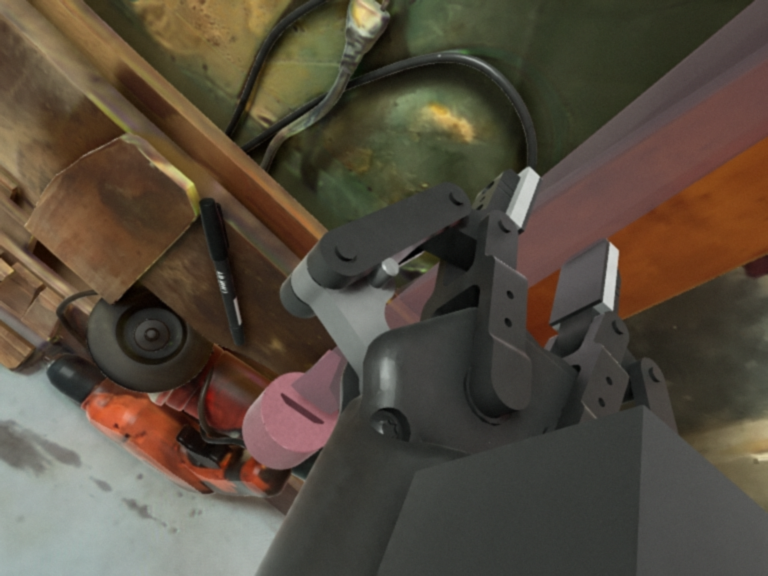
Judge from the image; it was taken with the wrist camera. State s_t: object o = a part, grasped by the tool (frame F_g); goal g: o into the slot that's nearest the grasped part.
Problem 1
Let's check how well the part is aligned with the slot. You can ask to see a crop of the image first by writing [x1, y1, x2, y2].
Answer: [240, 360, 340, 460]
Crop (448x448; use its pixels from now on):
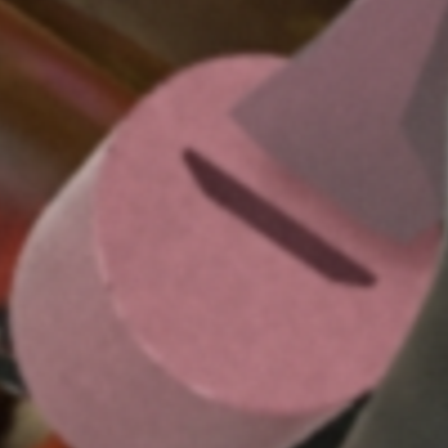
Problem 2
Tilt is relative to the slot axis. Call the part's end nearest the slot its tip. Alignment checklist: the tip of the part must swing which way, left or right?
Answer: right
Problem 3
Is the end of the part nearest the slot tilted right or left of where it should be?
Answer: left
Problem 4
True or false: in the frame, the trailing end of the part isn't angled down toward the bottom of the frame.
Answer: False
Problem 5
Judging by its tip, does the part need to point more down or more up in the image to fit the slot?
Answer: down
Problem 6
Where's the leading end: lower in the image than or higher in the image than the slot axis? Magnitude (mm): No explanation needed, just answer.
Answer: 0.6 mm lower
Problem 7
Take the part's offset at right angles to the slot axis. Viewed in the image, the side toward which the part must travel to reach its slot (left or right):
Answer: Right
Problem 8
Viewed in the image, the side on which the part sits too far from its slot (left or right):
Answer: Left
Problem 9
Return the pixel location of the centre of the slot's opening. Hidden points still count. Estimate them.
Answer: (276, 225)
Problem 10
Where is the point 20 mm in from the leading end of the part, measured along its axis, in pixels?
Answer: (373, 138)
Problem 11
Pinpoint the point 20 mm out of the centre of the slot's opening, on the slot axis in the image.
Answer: (323, 181)
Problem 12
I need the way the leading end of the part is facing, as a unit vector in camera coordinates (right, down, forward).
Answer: [-0.54, 0.47, 0.70]
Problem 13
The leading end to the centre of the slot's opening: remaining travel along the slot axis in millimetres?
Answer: 21.0 mm
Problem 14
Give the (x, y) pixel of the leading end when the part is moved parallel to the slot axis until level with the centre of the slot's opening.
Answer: (265, 227)
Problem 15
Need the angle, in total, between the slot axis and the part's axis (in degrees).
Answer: 4
